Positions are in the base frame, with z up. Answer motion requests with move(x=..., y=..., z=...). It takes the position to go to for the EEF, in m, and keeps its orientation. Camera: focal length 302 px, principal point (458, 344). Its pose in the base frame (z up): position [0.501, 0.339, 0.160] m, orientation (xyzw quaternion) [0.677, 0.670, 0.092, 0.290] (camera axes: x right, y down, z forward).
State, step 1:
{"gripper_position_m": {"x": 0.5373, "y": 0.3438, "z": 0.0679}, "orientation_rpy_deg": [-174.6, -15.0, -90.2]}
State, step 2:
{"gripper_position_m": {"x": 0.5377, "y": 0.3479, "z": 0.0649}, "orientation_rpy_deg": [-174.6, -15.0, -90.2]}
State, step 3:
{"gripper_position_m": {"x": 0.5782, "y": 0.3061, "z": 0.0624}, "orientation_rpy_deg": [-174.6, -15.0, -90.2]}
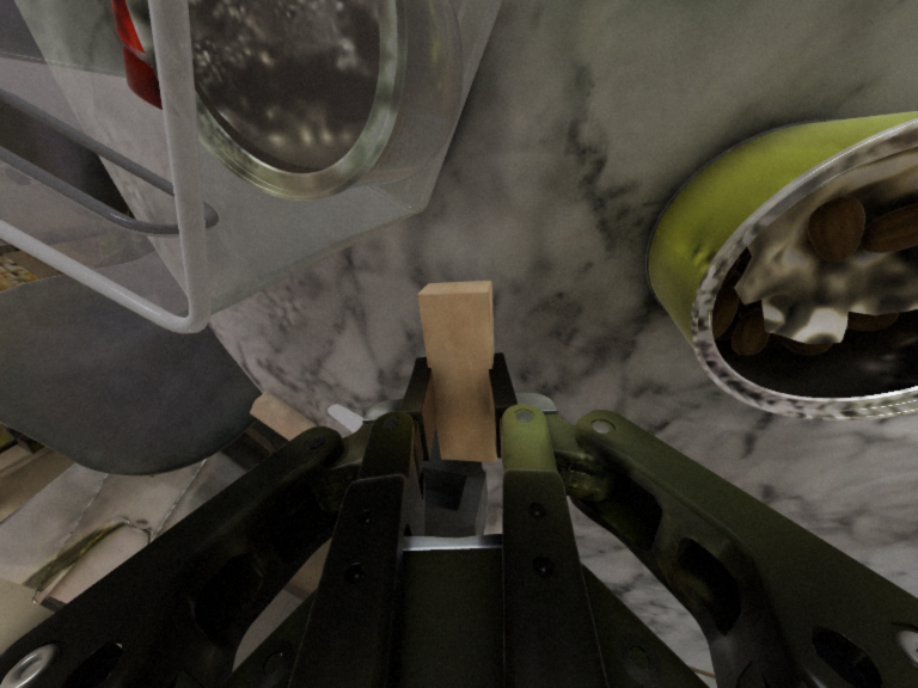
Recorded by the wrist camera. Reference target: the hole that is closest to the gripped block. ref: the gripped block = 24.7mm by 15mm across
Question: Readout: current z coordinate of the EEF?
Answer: 0.0624 m
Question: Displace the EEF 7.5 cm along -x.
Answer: move(x=0.5032, y=0.3061, z=0.0624)
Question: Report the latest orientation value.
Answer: [-174.6, -15.0, -90.2]
